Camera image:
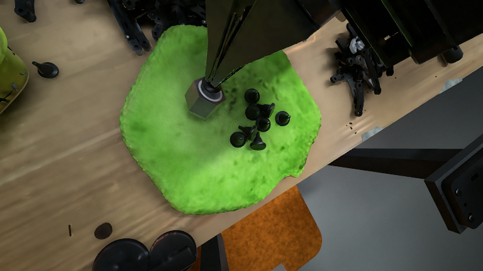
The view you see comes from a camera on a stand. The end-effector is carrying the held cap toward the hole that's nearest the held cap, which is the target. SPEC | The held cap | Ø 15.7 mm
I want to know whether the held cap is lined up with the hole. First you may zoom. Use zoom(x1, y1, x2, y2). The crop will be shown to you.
zoom(160, 30, 260, 130)
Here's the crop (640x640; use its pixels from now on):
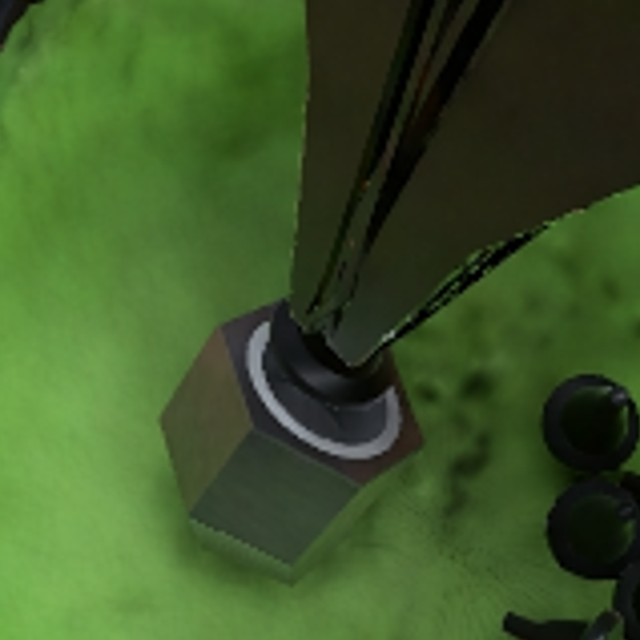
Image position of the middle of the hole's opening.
(327, 386)
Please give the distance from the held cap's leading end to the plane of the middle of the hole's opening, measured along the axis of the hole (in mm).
2.8 mm
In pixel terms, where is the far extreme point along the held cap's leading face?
(353, 324)
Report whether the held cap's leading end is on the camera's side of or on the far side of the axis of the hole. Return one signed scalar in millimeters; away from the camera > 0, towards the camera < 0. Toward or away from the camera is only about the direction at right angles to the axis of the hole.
+0.5
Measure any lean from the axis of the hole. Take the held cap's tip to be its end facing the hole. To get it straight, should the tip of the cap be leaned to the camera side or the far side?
Lean it 5° to the camera side.
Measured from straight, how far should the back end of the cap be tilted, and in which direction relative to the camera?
5°, away from the camera
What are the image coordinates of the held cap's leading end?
(326, 359)
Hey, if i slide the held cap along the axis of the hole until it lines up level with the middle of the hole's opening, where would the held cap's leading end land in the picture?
(315, 373)
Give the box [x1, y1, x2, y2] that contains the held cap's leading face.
[265, 304, 385, 415]
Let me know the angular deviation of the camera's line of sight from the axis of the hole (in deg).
50°
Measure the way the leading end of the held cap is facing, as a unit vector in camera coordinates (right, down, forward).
[-0.55, 0.39, 0.74]
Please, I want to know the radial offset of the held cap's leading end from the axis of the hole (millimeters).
2.0 mm
